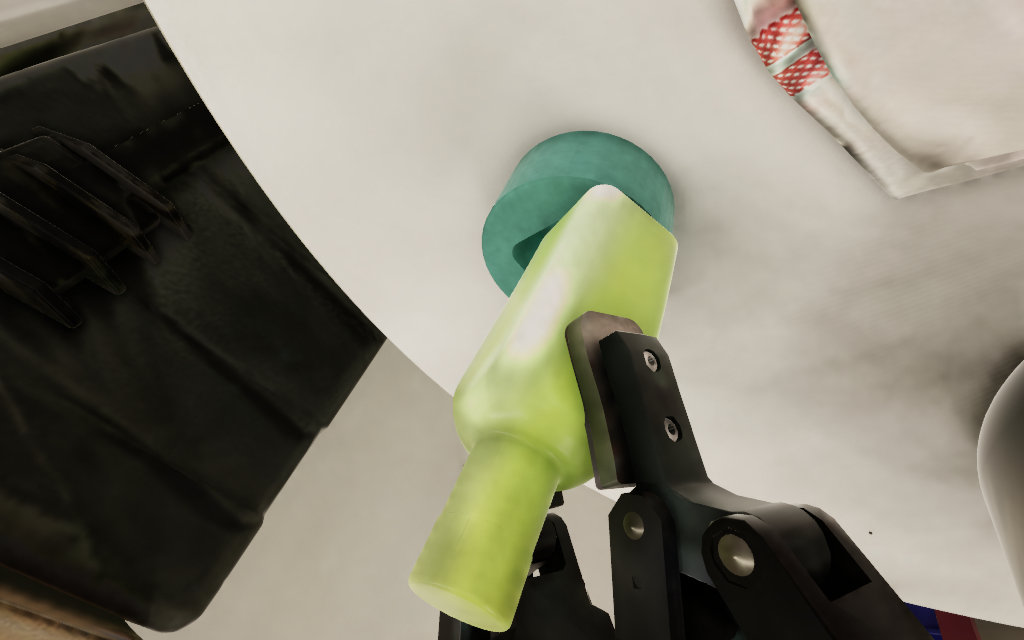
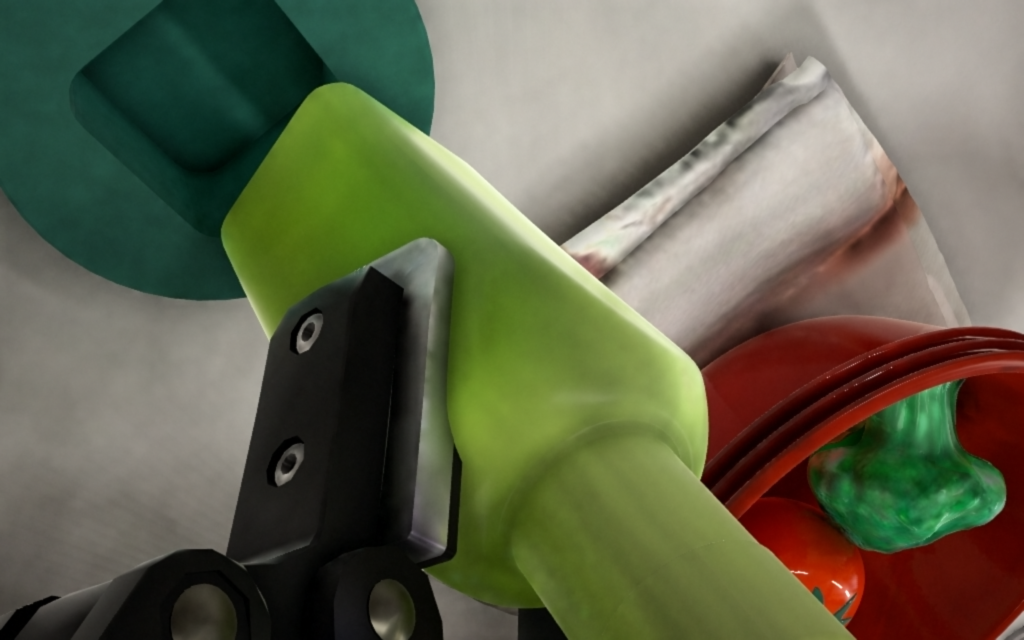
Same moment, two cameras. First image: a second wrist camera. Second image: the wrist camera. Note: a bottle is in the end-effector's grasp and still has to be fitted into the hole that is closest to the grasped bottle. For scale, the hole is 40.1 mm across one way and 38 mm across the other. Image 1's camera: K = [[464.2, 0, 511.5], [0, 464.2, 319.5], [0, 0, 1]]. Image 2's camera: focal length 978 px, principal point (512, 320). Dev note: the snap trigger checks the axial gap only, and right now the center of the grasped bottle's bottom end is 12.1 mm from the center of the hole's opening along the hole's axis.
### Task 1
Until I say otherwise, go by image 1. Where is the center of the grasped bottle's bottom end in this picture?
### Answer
(606, 245)
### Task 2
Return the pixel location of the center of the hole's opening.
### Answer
(570, 263)
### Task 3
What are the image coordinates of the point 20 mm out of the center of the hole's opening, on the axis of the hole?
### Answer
(559, 295)
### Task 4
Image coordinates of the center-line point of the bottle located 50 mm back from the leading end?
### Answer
(569, 344)
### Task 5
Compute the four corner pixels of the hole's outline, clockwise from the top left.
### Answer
(505, 250), (582, 206), (638, 277), (560, 309)
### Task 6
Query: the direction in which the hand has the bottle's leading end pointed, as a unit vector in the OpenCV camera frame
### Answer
[0.35, -0.66, 0.66]
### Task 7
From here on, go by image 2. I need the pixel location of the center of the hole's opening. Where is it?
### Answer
(224, 111)
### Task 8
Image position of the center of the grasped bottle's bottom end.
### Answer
(355, 210)
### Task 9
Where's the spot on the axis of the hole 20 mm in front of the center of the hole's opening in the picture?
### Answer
(243, 157)
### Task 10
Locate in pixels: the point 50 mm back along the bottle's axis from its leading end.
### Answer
(459, 346)
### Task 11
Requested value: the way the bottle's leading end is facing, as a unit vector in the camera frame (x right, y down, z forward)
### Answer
[-0.41, -0.47, 0.78]
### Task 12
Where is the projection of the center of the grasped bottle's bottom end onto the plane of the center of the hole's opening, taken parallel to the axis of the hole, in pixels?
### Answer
(339, 182)
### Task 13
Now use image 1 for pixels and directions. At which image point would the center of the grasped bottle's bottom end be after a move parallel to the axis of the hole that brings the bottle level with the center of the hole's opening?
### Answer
(611, 225)
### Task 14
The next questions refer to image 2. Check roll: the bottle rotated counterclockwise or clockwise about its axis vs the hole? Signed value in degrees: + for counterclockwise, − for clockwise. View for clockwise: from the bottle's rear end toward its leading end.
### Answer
16
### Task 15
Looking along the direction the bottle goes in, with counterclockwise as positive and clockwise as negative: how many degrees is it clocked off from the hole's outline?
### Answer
16°
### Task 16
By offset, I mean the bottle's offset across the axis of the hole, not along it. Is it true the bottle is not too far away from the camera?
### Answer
No
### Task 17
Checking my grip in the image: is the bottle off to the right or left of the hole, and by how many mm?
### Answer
Right, 12.7 mm
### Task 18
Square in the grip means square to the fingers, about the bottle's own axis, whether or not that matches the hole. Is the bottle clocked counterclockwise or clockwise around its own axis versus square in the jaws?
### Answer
Counterclockwise
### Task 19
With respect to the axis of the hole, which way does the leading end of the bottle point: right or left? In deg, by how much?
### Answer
Left, 3°
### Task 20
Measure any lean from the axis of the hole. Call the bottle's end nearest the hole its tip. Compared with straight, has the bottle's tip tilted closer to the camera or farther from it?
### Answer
Farther from the camera.
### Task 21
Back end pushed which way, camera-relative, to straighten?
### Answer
Away from the camera.
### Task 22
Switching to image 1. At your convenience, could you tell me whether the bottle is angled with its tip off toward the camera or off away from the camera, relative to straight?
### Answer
Away
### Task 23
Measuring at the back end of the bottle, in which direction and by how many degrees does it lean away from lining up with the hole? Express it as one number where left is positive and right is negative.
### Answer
+4°
